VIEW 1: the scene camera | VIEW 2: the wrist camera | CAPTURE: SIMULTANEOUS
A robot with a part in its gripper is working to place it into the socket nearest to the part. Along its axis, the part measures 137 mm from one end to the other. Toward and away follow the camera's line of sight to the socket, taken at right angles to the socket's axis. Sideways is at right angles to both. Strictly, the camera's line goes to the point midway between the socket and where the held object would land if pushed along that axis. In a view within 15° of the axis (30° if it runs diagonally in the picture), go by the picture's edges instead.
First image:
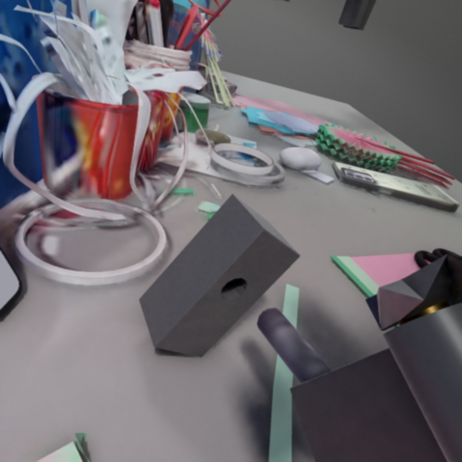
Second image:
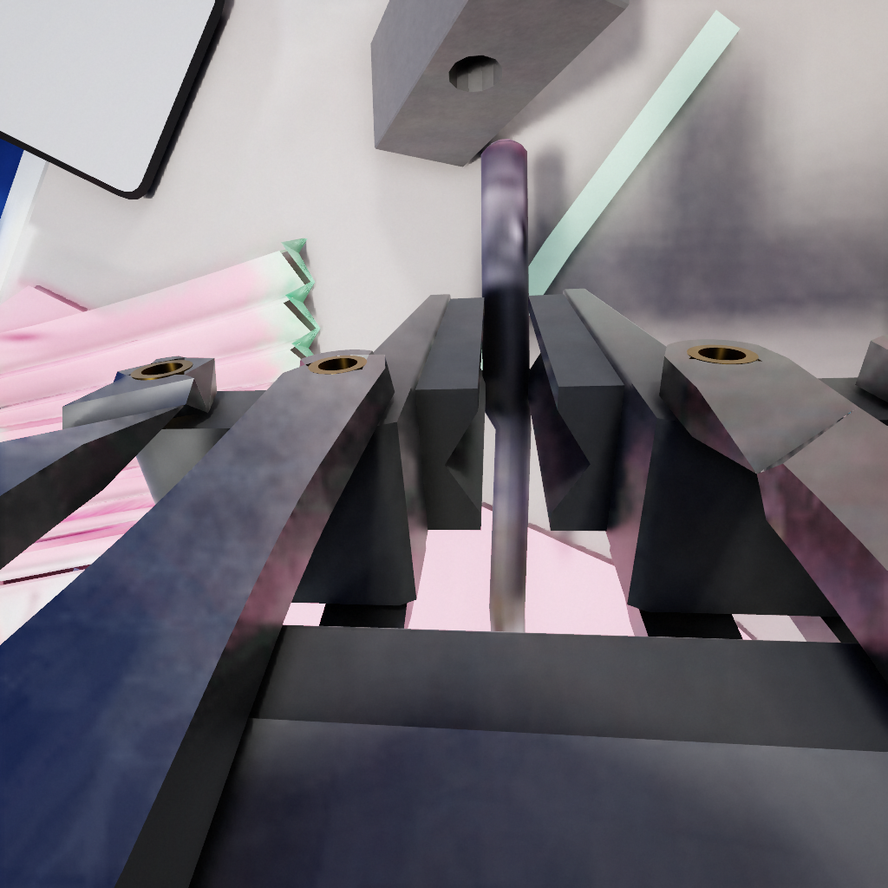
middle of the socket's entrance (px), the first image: x=234, y=289
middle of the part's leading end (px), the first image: x=266, y=315
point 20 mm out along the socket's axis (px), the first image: x=255, y=323
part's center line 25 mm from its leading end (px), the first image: x=303, y=362
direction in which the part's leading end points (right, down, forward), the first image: [-0.43, -0.45, 0.78]
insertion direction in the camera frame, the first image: [-0.42, -0.55, 0.72]
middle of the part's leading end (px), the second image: x=504, y=149
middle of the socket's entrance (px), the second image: x=475, y=74
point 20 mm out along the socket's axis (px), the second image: x=477, y=163
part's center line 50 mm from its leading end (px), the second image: x=504, y=359
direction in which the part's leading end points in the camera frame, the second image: [0.00, -1.00, 0.04]
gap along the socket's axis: 18 mm
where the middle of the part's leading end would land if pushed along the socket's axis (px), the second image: x=502, y=70
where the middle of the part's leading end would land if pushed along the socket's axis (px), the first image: x=246, y=286
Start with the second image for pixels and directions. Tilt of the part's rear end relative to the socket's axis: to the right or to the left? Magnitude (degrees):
left, 1°
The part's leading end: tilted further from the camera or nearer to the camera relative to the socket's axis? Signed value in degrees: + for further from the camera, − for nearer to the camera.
+7
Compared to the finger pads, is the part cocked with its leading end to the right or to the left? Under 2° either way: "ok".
ok
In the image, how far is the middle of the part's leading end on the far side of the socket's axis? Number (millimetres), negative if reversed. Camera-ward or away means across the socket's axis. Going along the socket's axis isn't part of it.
-1
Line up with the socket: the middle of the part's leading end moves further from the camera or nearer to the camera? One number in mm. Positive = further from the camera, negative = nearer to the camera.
+1
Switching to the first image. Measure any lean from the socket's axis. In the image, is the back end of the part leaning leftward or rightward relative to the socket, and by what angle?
Rightward, 3°
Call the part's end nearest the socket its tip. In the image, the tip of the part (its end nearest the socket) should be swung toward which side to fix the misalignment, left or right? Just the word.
right
